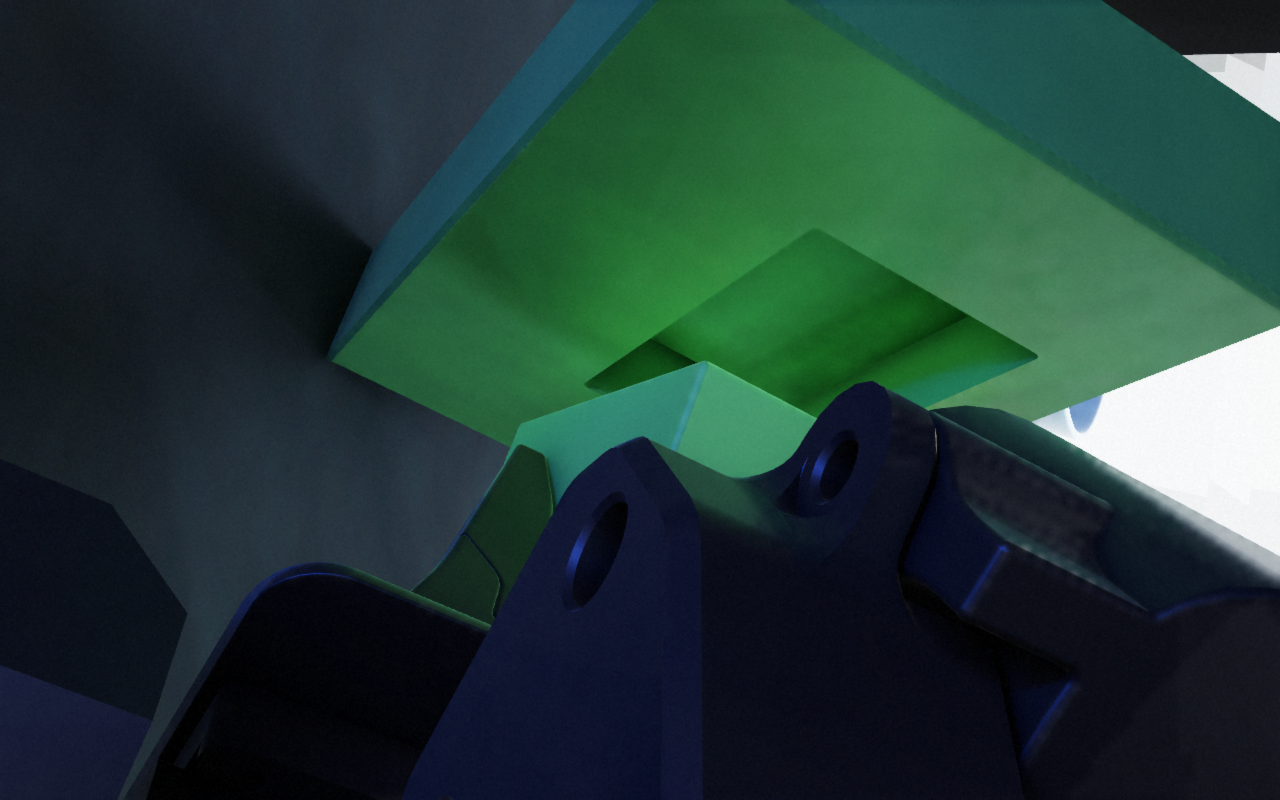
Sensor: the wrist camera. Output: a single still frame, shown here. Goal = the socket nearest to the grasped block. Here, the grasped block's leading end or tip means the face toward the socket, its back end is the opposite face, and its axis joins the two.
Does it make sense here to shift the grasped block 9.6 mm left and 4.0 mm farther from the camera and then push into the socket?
Not yet. That move goes the wrong way. Tilt the grasped block's back end 3° right and 8° closer to the camera, pivoting on its leading end. Shift the grasped block 9.6 mm right and 4.0 mm farther from the camera. Then push it straight in.
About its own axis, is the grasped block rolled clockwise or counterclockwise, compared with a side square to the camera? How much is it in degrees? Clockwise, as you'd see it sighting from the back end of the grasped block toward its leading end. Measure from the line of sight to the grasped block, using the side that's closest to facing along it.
22° clockwise
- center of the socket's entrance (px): (786, 372)
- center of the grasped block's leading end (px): (691, 440)
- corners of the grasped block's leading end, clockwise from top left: (519, 421), (704, 357), (907, 463), (681, 500)
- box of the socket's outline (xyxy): [582, 226, 1041, 477]
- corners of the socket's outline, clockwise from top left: (582, 384), (814, 226), (1041, 356), (765, 477)
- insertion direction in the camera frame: [0.29, -0.86, 0.42]
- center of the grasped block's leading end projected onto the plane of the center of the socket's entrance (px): (722, 339)
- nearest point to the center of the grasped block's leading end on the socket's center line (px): (757, 472)
